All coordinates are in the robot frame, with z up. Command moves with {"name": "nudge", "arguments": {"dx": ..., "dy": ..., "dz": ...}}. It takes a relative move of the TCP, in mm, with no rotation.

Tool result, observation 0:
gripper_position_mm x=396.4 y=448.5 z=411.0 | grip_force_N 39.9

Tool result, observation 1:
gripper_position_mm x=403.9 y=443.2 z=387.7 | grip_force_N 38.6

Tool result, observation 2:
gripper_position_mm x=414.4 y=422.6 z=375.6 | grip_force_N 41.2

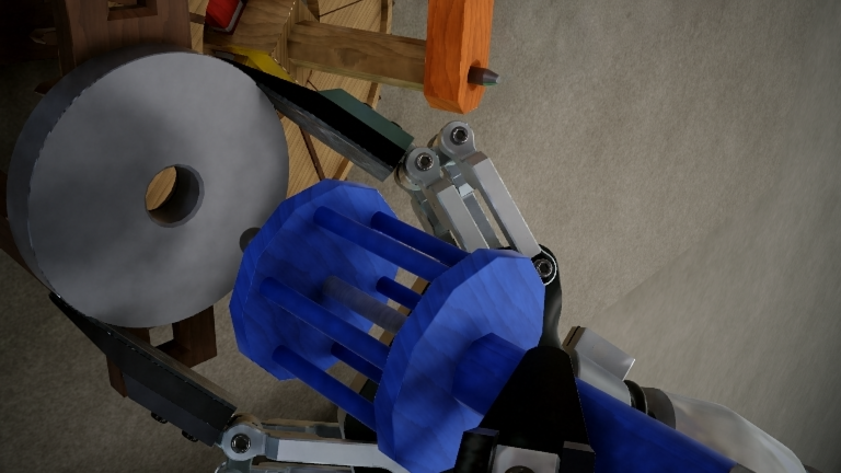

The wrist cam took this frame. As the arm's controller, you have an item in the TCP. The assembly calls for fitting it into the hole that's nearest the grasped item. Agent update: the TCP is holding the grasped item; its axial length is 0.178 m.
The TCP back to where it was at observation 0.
{"name": "nudge", "arguments": {"dx": -18.0, "dy": 25.9, "dz": 35.4}}
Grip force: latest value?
41.2 N
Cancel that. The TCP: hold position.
{"name": "nudge", "arguments": {"dx": 0.0, "dy": 0.0, "dz": 0.0}}
